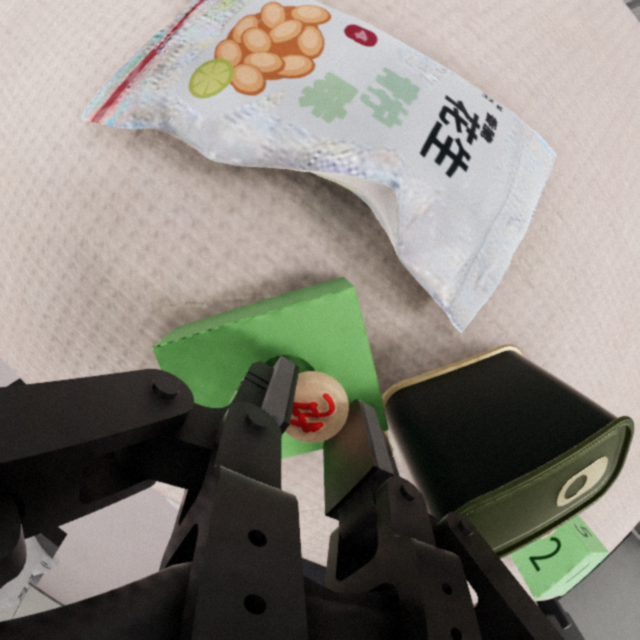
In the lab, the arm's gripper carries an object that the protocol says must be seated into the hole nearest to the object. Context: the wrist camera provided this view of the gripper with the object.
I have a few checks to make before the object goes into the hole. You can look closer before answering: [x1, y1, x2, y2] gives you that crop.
[200, 260, 410, 470]
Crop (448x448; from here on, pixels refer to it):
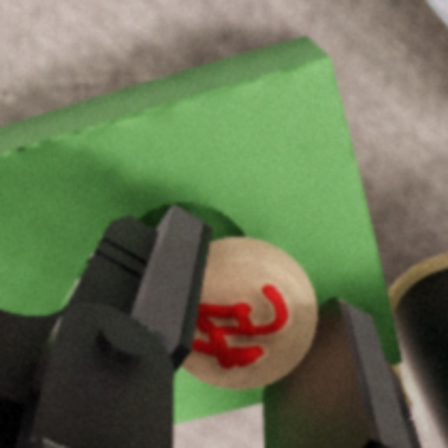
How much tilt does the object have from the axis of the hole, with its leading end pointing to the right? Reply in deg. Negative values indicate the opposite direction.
2
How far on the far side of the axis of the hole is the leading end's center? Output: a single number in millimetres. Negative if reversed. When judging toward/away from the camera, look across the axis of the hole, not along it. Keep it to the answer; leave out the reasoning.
-2.2
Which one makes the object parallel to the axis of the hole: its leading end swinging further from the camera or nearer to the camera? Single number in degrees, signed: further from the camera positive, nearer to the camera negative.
-3
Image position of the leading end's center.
(238, 300)
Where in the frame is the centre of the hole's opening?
(185, 265)
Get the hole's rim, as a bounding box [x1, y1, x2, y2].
[119, 202, 253, 323]
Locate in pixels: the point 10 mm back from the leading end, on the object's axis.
(239, 328)
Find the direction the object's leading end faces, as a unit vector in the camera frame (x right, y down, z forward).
[-0.03, -0.20, 0.98]
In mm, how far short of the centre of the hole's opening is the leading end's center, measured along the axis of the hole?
18.0 mm
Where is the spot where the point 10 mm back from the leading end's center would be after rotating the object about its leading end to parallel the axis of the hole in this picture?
(241, 331)
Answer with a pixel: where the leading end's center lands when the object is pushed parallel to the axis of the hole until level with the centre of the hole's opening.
(234, 254)
